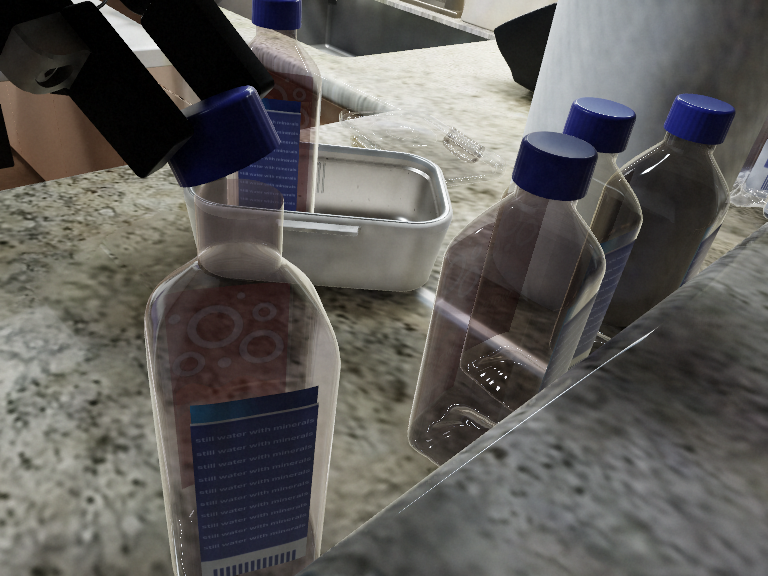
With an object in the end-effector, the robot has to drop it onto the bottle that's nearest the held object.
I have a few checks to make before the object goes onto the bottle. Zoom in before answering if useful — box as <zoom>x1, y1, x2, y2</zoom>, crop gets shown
<zoom>110, 70, 310, 270</zoom>
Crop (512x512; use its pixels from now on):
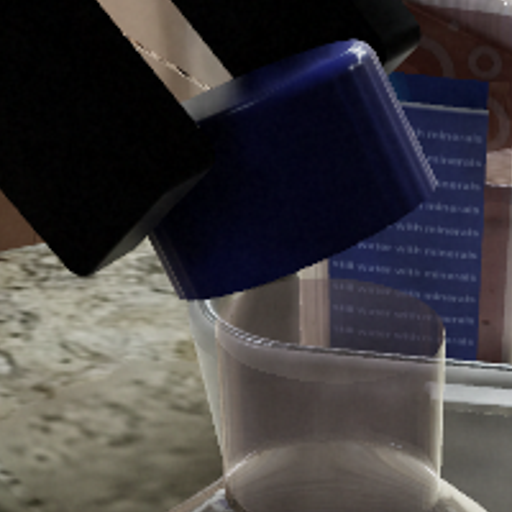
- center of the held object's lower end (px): (307, 236)
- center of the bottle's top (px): (331, 328)
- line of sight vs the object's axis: 80°
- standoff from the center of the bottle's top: 10.6 mm
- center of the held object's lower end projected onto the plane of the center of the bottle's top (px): (309, 322)
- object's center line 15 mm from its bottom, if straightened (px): (305, 103)
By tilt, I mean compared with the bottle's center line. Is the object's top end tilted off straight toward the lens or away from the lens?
Away from the lens, 13 degrees.
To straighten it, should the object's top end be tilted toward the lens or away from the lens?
Toward the lens, 13 degrees.
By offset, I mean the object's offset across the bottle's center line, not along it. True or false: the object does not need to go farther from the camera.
True
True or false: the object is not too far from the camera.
False
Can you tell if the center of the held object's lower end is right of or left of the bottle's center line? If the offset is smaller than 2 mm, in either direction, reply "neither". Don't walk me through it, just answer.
left
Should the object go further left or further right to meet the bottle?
right
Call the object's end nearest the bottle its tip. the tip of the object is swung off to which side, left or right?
right
